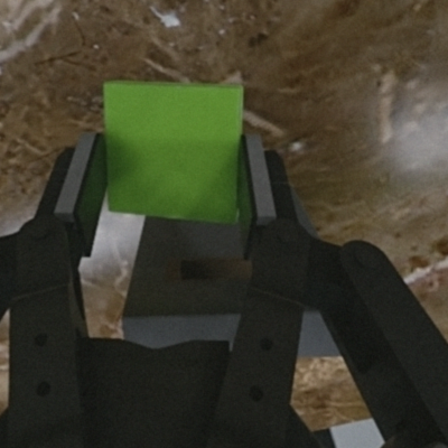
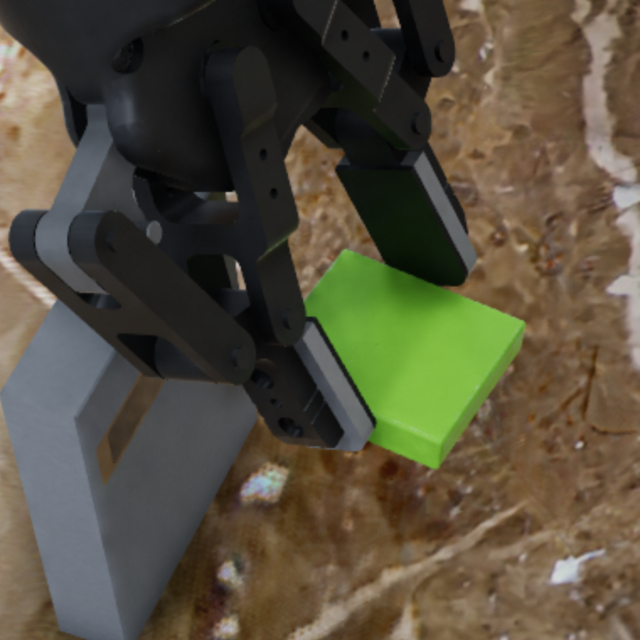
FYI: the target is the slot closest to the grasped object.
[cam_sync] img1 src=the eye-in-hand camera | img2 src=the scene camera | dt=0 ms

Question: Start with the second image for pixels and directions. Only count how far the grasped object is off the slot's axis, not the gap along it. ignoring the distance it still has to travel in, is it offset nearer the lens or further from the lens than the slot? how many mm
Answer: further from the lens, 15.4 mm
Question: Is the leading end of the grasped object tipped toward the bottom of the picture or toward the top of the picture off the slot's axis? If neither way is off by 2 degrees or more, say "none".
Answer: Up
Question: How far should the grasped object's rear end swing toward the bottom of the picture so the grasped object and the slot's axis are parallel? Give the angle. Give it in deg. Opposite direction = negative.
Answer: -6.8
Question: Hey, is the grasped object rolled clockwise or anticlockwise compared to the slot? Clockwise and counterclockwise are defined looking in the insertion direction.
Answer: Clockwise
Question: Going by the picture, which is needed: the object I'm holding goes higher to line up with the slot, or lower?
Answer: lower
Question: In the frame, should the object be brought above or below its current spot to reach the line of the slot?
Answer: Below
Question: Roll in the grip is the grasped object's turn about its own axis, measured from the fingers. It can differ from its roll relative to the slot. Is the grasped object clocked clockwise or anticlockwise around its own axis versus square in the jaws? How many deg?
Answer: Clockwise, 10.9 degrees
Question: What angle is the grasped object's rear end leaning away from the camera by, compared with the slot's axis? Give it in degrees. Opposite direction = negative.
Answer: 2.6
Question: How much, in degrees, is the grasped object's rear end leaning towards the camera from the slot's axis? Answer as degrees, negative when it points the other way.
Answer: -2.6
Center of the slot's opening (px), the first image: (244, 267)
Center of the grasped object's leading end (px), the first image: (172, 213)
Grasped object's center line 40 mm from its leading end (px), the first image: (173, 107)
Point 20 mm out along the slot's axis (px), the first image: (243, 222)
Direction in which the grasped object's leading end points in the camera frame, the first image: [-0.01, 0.97, 0.24]
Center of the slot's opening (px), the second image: (156, 370)
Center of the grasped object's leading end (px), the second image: (297, 317)
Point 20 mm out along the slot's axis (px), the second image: (233, 393)
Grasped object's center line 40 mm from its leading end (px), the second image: (449, 382)
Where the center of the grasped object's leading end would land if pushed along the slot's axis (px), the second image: (203, 290)
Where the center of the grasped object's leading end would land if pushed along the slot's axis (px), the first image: (177, 269)
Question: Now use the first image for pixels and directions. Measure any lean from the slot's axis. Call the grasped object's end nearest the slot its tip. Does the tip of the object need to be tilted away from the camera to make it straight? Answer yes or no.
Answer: yes
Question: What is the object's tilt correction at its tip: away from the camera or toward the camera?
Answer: The tip needs 6.1° away from the camera.
